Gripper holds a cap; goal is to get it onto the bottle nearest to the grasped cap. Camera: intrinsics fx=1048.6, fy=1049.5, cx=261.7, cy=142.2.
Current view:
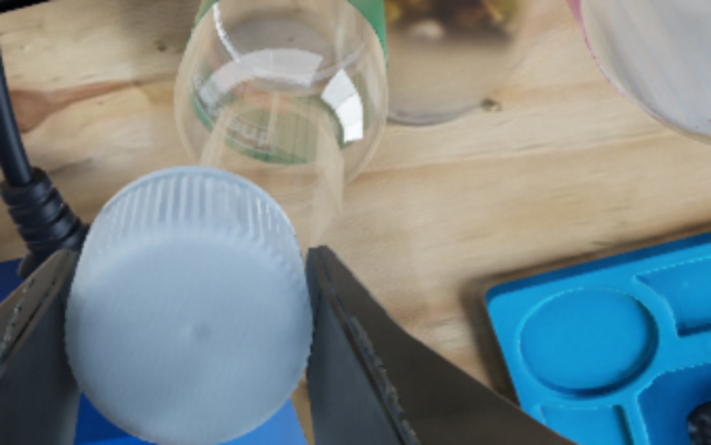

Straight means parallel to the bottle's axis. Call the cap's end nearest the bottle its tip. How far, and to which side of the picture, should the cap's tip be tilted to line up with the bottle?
4° to the right
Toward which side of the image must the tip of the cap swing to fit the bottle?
Right
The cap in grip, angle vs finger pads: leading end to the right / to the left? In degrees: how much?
Left, 1 deg
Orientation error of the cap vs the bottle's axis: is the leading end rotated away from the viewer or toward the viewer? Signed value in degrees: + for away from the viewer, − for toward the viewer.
15
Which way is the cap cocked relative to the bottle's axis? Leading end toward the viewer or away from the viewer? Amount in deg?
Away, 15 deg
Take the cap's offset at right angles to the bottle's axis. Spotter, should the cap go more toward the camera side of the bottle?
No
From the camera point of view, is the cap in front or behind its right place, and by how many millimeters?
In front, 8 mm
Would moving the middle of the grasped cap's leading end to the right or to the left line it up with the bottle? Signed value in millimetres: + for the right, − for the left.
10
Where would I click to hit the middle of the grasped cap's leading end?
(192, 269)
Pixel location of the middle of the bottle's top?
(264, 210)
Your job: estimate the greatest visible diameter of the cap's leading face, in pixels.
219 px
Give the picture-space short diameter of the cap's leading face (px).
203 px
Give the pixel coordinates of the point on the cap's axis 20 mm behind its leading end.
(189, 330)
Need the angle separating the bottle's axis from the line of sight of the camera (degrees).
33 deg
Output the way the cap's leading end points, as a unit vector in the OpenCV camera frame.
[-0.04, -0.27, 0.96]
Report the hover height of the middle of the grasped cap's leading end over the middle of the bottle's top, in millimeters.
30 mm
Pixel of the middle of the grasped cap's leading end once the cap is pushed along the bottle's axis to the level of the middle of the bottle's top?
(215, 164)
